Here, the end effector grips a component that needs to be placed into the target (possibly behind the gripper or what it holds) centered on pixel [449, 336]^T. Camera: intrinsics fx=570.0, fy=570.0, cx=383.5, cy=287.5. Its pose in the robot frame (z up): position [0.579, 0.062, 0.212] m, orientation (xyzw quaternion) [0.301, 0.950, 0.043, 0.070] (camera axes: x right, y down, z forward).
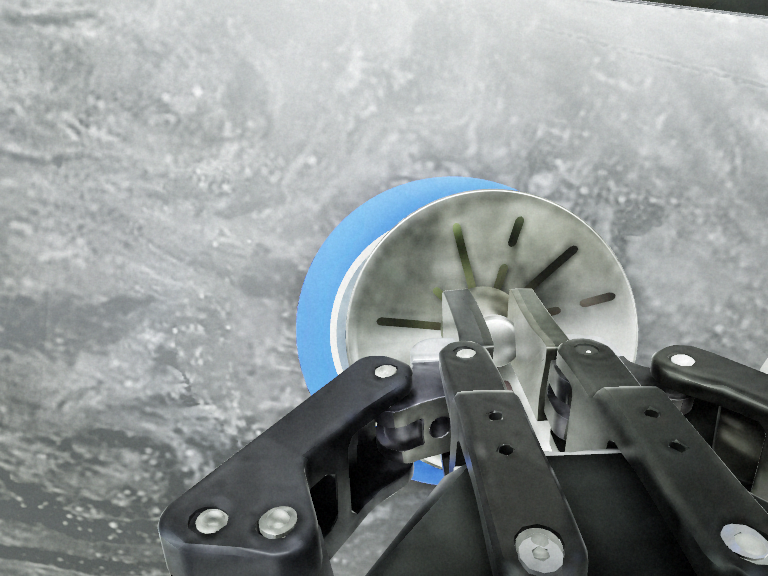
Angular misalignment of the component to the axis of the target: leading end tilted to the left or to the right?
Left

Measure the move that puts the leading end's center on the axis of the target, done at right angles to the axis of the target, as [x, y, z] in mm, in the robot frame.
[10.5, -2.6, 0.0]

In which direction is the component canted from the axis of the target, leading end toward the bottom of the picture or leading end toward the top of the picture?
Down

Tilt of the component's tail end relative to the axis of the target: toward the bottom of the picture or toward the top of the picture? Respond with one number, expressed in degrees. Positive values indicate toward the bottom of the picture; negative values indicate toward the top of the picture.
-3.8

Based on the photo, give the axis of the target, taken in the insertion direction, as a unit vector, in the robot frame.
[0.00, 0.00, -1.00]

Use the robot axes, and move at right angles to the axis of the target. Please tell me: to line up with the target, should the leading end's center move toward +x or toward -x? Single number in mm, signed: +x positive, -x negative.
10.5

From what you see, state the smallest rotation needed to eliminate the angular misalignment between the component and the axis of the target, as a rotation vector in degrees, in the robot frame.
[0, 6, 0]

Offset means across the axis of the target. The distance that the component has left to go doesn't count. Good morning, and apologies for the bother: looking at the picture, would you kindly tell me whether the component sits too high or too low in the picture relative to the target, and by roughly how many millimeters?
Too high, by 4.0 mm

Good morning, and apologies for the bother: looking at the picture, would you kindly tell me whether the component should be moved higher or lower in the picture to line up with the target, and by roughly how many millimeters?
Lower, by 4.0 mm

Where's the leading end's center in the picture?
[481, 327]

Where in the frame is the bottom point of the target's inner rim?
[448, 447]

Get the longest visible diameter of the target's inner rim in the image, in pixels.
232 px

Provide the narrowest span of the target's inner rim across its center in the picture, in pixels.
225 px

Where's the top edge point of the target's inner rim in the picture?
[451, 220]

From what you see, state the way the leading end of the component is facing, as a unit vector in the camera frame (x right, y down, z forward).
[0.02, -0.06, 1.00]

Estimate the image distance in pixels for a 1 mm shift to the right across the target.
3.0

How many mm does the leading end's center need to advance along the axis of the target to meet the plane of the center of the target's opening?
Unclear from nearly end-on: about 0 to 9 mm. A look from the side would settle it.

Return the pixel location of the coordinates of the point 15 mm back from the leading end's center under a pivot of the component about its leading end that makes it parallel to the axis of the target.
[484, 337]

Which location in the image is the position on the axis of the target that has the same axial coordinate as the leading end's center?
[449, 339]

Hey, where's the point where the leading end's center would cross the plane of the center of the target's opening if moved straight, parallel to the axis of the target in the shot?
[480, 325]

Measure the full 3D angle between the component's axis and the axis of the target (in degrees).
6.3°
